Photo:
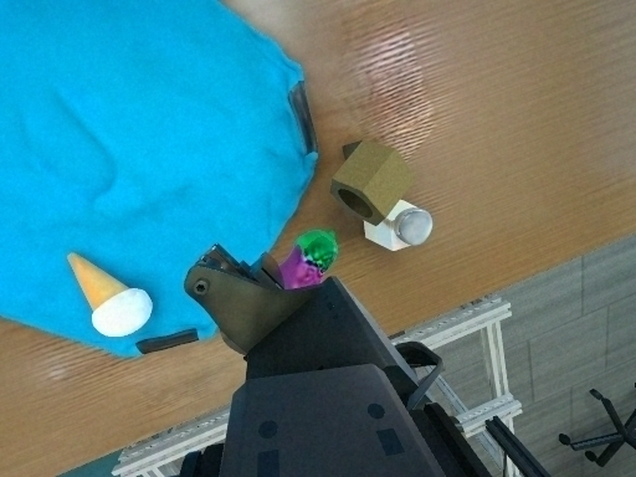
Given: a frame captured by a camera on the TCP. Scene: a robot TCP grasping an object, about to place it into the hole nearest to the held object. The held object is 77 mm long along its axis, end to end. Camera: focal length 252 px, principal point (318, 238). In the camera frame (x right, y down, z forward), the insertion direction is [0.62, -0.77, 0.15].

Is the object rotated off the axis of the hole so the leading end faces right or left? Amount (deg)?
right, 4°
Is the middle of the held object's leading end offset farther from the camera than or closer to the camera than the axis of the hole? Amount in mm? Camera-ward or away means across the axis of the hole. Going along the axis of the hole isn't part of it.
Hard to tell from this view: probably between 10.0 mm closer and 1.0 mm farther. I'd look again from closer, or from another side.
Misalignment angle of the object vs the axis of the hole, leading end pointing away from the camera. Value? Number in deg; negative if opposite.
-1
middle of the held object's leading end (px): (333, 231)
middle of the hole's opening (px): (355, 204)
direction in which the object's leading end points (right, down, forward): [0.67, -0.73, 0.13]
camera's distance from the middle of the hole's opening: 17.4 cm
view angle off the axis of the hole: 70°
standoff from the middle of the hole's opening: 25.6 mm
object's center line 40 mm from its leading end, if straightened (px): (294, 281)
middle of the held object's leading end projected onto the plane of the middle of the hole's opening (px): (356, 202)
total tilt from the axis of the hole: 4°
